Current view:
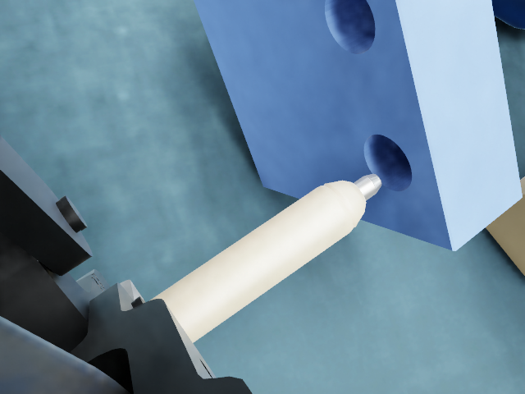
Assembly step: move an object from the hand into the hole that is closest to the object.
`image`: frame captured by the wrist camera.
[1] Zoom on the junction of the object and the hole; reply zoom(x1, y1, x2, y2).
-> zoom(200, 110, 440, 350)
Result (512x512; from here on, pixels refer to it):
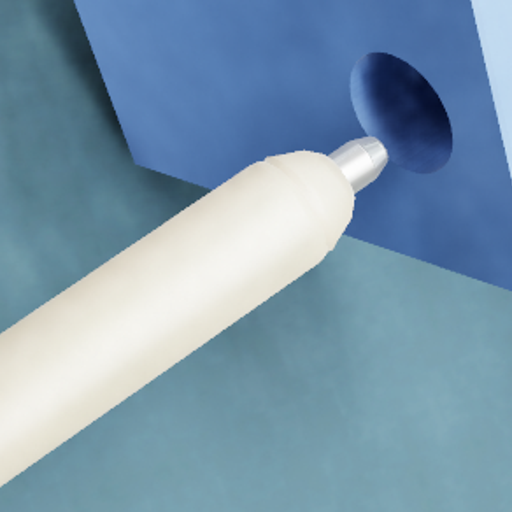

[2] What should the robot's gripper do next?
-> Swing the object's rear end 12° towards the camera, pivoting on its leading end. Move the object 1.9 mm up in the image. Then push it straight in.

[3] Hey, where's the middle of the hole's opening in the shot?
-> [399, 114]

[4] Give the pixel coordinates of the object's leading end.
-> [380, 147]

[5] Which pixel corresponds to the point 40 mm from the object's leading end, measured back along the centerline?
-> [79, 355]

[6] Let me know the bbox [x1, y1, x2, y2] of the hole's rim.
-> [350, 52, 452, 173]

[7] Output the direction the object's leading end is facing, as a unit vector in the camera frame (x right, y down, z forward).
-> [0.82, -0.54, 0.19]

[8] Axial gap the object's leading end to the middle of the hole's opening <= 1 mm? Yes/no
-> no

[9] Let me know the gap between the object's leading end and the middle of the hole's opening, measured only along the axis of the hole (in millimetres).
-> 4.7 mm

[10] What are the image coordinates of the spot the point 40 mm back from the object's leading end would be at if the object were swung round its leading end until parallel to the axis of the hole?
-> [90, 342]

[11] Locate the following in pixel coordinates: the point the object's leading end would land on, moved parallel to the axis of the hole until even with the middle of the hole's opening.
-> [410, 127]
